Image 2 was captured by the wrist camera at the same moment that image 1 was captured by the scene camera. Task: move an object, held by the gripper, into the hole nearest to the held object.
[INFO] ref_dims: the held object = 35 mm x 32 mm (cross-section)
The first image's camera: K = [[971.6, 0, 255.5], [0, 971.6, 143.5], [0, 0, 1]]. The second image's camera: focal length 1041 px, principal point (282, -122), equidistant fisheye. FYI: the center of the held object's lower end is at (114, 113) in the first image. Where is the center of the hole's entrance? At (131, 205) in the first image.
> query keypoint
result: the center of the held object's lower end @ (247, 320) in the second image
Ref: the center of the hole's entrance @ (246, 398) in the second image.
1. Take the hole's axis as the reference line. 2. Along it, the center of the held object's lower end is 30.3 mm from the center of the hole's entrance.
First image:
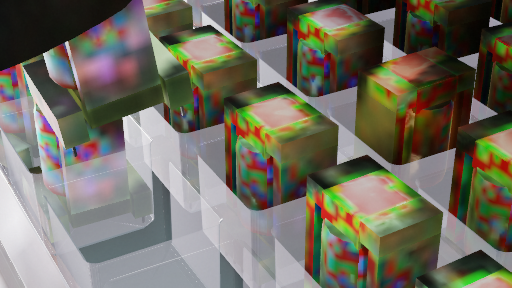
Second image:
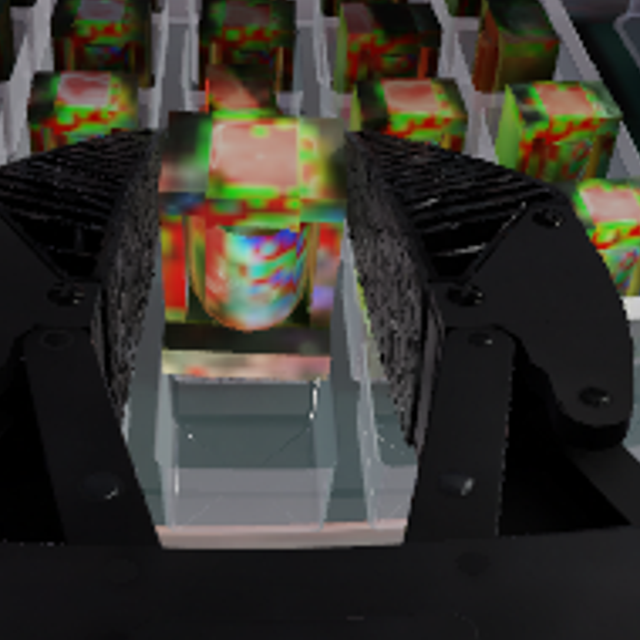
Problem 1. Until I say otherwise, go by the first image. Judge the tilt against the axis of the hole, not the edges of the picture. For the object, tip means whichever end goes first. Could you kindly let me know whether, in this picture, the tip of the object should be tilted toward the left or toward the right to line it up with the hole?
The tip should be tilted toward the left.

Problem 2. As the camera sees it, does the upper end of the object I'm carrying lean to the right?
No

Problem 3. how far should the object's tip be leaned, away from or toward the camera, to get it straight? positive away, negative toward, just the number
-2°

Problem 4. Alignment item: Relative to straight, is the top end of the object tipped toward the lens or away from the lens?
The top end is tipped 2° toward the lens.

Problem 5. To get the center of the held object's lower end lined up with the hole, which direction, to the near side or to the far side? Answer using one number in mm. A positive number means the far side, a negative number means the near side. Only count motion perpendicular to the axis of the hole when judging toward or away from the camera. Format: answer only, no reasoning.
0.2

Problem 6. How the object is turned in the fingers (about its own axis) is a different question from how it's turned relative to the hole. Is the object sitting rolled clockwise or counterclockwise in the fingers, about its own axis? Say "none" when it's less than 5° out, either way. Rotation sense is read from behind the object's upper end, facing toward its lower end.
none

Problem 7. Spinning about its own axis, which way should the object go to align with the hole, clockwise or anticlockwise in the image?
It should go anticlockwise.

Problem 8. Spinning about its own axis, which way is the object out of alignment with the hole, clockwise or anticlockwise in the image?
It's out clockwise.

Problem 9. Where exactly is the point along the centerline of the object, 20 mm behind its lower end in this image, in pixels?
(97, 48)

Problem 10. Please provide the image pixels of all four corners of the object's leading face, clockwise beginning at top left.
(45, 111), (150, 74), (185, 115), (74, 157)

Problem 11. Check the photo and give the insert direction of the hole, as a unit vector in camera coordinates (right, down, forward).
[0.01, 0.85, 0.52]

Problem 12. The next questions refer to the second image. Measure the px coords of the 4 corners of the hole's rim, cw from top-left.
(162, 333), (328, 335), (341, 467), (154, 466)

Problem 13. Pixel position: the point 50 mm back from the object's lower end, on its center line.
(254, 161)

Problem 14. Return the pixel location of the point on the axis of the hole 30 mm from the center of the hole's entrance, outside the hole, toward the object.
(250, 313)

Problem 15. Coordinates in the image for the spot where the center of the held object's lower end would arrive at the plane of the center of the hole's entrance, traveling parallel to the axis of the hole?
(244, 405)

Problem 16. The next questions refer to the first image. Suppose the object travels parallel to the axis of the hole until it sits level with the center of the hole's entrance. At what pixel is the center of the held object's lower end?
(123, 206)
